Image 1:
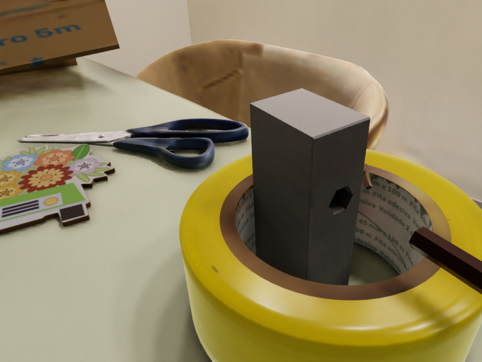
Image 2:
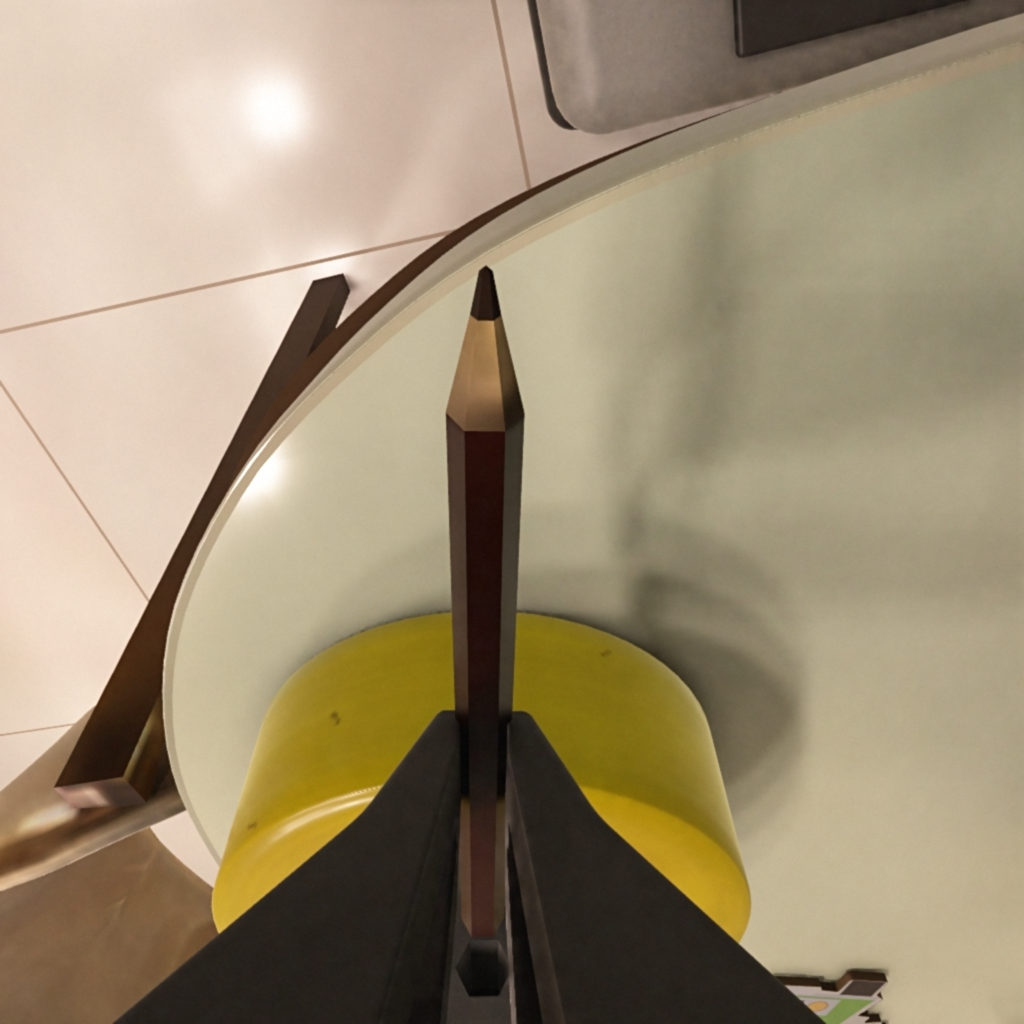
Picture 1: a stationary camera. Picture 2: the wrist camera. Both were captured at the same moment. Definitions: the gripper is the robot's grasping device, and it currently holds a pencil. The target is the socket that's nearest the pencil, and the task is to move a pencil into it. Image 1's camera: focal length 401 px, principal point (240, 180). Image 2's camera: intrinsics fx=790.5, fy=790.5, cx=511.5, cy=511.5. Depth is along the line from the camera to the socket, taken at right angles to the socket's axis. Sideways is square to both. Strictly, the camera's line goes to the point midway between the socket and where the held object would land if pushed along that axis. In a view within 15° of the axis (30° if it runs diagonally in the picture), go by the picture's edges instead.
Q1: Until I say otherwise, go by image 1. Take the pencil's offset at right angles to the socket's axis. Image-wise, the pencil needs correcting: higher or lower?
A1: Lower

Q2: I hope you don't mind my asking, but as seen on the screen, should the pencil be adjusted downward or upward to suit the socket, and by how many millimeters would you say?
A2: Downward, 3.6 mm

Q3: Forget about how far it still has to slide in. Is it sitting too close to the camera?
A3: Yes
